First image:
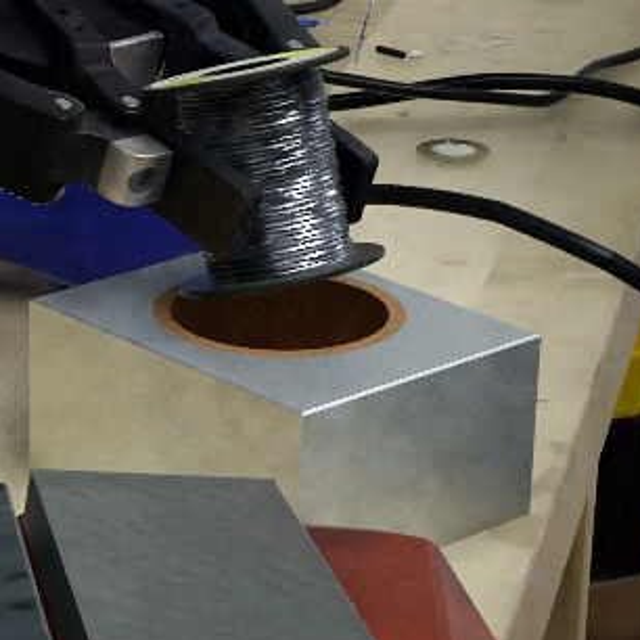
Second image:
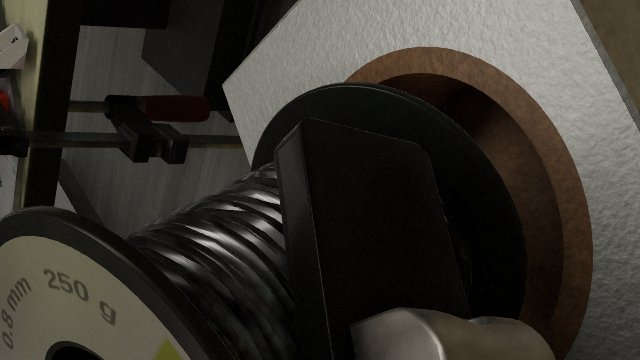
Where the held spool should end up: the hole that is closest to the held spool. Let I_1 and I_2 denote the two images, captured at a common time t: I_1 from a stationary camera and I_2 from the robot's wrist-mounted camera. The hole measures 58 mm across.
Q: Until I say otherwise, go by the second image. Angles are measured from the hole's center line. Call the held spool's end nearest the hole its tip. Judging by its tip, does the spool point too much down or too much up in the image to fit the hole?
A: up
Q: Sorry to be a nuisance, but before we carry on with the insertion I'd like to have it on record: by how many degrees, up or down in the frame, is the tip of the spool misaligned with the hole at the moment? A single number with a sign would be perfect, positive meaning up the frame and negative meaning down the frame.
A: +16°
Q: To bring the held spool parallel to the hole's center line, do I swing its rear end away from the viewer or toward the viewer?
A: Away
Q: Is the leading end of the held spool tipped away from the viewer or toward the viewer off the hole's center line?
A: Away
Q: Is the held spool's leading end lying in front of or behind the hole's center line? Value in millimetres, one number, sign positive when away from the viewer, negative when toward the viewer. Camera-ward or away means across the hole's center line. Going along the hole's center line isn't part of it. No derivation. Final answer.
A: 0.1
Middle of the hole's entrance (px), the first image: [279, 311]
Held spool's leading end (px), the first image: [282, 274]
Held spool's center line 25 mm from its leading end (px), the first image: [264, 180]
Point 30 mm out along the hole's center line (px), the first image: [282, 203]
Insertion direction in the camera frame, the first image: [-0.01, 0.93, 0.37]
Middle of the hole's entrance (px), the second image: [415, 232]
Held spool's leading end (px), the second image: [373, 237]
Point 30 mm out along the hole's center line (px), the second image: [288, 261]
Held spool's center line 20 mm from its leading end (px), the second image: [302, 290]
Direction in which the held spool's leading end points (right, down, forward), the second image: [0.60, -0.34, 0.72]
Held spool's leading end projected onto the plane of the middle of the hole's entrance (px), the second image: [414, 228]
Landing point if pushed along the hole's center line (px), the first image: [281, 312]
